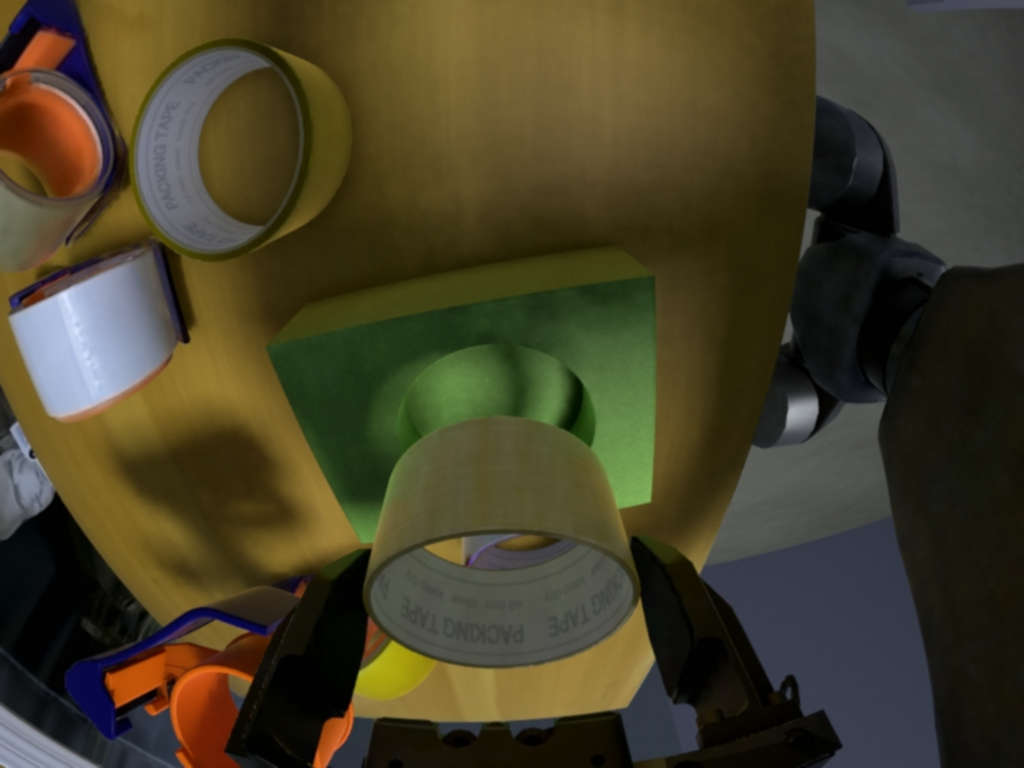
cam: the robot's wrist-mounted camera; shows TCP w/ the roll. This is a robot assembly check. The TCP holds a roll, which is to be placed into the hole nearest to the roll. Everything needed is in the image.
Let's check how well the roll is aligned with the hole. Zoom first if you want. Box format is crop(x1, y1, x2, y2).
crop(320, 230, 750, 660)
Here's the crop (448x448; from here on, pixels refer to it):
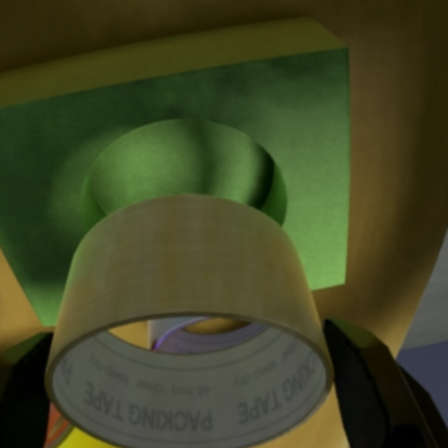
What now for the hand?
Shift the roll 7 mm to the near side. Then guide it straight in.
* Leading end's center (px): (186, 289)
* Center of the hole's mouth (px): (184, 214)
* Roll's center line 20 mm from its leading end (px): (188, 334)
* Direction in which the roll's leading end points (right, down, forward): [-0.04, -0.50, 0.87]
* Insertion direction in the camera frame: [-0.06, -0.50, 0.86]
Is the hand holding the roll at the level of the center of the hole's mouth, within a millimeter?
No
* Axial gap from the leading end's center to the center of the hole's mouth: 34 mm
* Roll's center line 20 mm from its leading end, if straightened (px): (189, 334)
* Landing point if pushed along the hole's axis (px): (183, 228)
